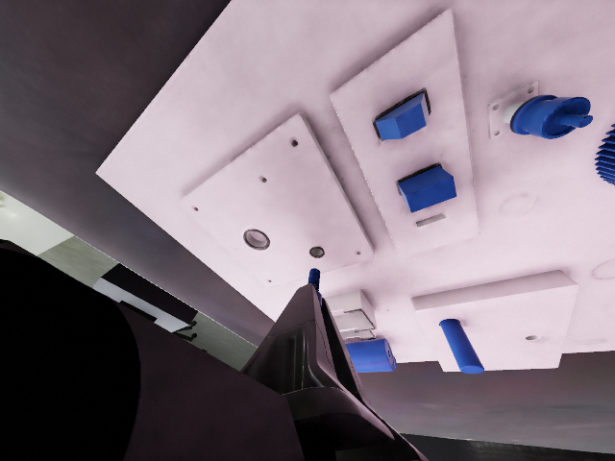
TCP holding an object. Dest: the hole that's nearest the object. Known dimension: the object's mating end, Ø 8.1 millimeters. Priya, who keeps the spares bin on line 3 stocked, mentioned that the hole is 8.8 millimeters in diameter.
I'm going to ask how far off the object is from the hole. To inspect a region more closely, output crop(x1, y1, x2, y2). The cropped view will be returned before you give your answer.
crop(270, 210, 370, 310)
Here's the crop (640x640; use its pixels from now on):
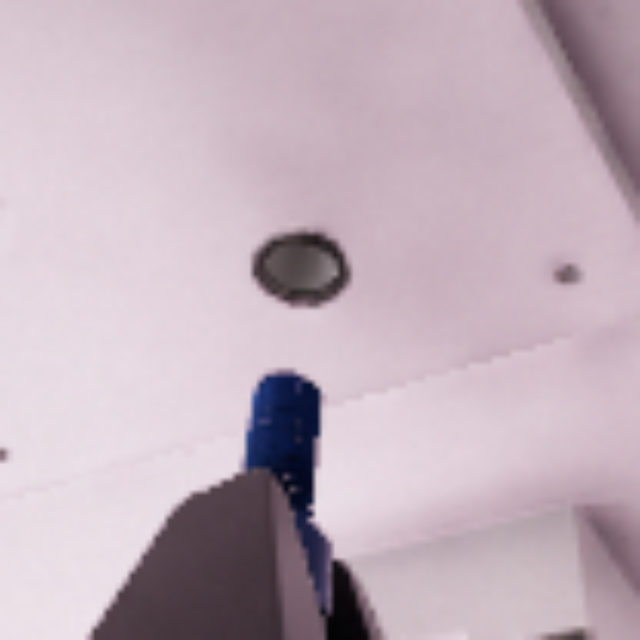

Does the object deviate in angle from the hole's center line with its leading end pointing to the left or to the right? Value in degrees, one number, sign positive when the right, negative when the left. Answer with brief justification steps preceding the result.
Leading end at (288, 393)
10 mm back along its center line: (279, 463)
If it were straight, that would be at (279, 464)
The difference has a component of 0.6 px to the right
At about 9.24 px/mm, that's 0.6 / 9.24 = 0.1 mm
Its tail end leans asin(0.1 / 10) = 1° that way, so its leading end points to the left
Answer: -1
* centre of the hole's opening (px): (300, 269)
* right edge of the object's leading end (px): (324, 398)
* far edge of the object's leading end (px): (285, 417)
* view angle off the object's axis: 48 deg
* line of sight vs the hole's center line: 44 deg
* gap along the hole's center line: 16.8 mm
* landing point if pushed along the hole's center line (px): (301, 290)
